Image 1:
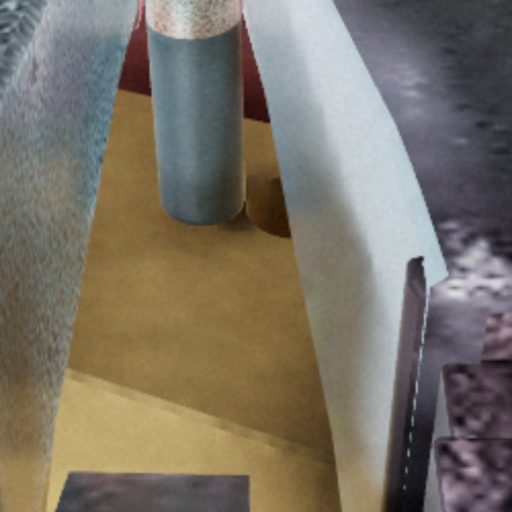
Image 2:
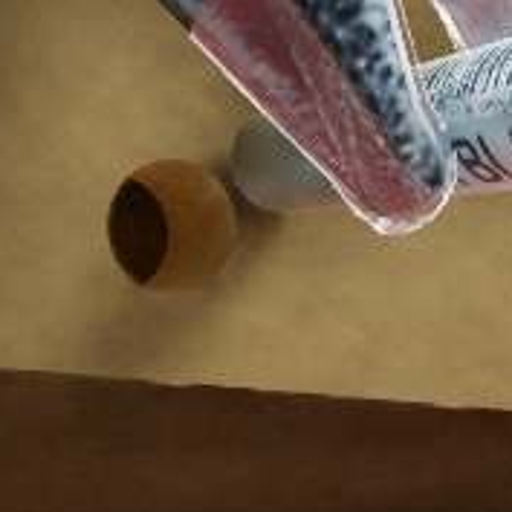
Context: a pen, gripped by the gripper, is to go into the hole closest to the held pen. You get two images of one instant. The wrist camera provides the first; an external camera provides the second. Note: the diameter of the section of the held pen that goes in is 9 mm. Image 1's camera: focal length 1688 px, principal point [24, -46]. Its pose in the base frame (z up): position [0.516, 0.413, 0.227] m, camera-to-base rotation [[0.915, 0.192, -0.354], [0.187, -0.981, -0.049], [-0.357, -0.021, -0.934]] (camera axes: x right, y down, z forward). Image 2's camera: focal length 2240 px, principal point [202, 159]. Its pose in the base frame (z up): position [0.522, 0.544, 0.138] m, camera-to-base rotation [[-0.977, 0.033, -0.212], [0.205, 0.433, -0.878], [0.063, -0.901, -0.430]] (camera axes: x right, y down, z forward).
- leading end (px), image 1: [202, 204]
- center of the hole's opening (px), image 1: [299, 206]
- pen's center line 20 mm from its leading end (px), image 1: [194, 35]
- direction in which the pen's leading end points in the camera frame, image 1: [0.09, 0.88, 0.47]
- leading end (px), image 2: [277, 160]
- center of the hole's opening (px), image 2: [172, 226]
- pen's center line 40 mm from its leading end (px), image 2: [476, 122]
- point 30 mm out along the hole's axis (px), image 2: [302, 208]
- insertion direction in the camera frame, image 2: [-0.31, 0.07, 0.95]
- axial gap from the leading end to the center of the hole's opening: 2.2 mm
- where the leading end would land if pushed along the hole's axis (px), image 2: [268, 162]
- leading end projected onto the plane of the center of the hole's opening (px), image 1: [204, 221]

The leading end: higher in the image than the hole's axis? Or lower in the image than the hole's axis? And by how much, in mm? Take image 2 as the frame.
higher, 3.9 mm

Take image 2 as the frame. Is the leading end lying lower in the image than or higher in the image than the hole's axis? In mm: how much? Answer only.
higher, 3.9 mm

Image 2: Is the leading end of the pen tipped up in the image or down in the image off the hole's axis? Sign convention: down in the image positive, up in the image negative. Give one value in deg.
0

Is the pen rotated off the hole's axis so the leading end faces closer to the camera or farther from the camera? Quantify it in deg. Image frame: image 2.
farther, 1°

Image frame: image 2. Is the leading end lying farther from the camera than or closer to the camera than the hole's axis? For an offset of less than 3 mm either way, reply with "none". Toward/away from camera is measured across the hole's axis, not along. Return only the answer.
farther

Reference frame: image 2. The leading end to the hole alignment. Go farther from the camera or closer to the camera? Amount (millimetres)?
closer, 9.2 mm

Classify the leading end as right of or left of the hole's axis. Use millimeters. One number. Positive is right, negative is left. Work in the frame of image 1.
-9.8

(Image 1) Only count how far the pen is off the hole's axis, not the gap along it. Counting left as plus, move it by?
-9.8 mm

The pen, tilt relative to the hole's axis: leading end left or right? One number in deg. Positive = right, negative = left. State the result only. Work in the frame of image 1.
-1
